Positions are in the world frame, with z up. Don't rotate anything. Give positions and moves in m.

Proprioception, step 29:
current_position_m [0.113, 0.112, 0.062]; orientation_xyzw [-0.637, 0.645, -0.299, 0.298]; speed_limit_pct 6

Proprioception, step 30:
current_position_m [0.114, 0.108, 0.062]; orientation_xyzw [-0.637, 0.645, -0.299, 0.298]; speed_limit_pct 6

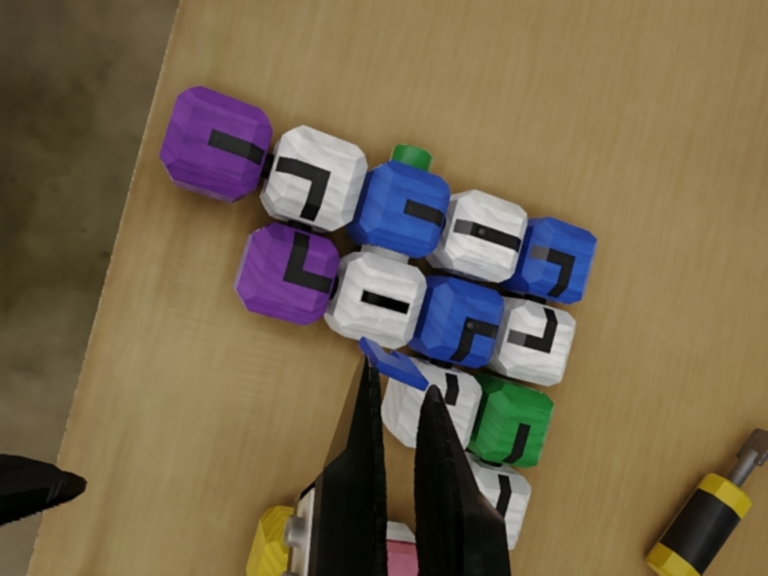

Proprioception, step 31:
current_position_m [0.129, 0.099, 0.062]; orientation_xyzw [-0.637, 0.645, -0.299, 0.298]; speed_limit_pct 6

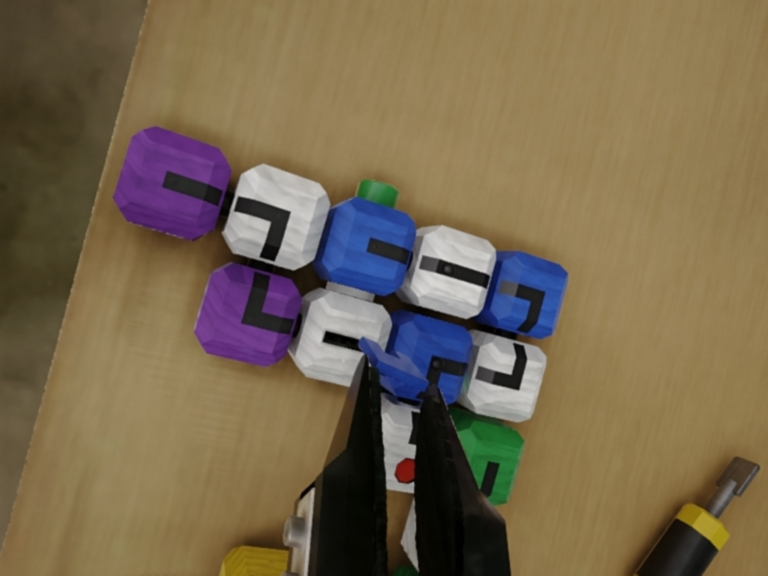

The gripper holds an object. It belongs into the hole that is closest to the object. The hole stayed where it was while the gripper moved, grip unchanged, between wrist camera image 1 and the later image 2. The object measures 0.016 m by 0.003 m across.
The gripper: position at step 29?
[0.113, 0.112, 0.062]
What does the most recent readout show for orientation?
[-0.637, 0.645, -0.299, 0.298]
